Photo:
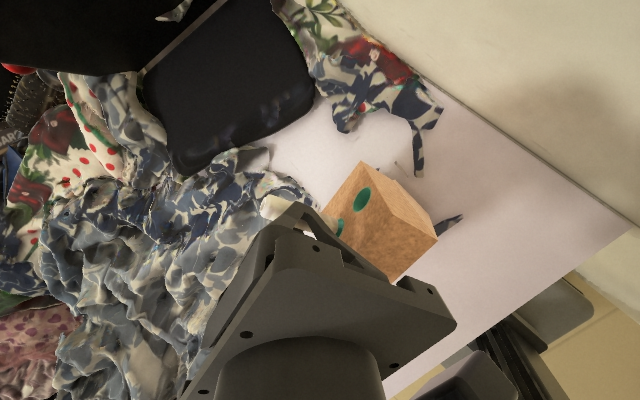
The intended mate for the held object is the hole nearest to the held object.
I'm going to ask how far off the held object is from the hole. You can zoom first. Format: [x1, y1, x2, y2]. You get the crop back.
[260, 180, 370, 290]
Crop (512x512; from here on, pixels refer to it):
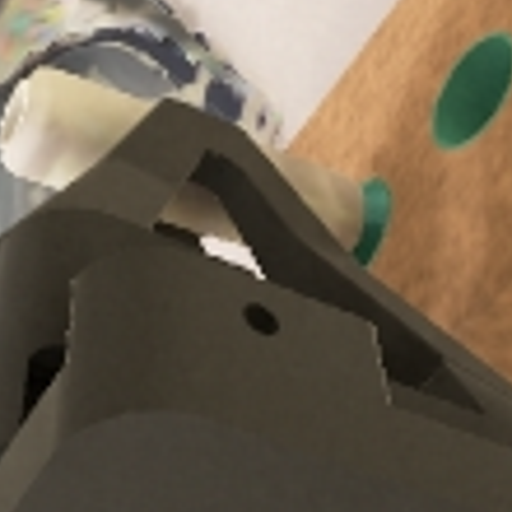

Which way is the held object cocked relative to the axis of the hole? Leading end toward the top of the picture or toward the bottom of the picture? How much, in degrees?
6° up

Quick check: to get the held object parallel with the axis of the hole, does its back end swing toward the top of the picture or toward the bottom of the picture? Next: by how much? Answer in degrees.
6° up

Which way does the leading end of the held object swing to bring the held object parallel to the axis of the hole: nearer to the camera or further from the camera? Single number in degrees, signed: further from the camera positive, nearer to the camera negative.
-6

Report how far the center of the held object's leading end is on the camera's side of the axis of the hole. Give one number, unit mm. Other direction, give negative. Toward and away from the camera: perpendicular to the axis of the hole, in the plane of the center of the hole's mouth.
2.1

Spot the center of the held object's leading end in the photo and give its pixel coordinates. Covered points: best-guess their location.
(345, 226)

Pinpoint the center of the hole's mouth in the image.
(354, 234)

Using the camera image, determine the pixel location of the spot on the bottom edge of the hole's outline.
(329, 286)

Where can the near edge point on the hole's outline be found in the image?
(377, 246)

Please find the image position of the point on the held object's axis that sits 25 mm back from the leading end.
(214, 182)

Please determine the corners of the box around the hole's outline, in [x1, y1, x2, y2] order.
[321, 182, 388, 287]

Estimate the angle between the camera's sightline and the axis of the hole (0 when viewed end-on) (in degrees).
64

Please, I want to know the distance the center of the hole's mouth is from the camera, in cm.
19.2 cm

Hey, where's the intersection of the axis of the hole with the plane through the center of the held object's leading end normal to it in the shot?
(338, 227)

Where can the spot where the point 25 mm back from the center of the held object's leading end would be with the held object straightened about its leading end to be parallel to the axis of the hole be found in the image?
(215, 162)

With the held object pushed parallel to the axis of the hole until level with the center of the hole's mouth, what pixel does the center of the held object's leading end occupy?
(360, 234)

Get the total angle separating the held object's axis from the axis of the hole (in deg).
9
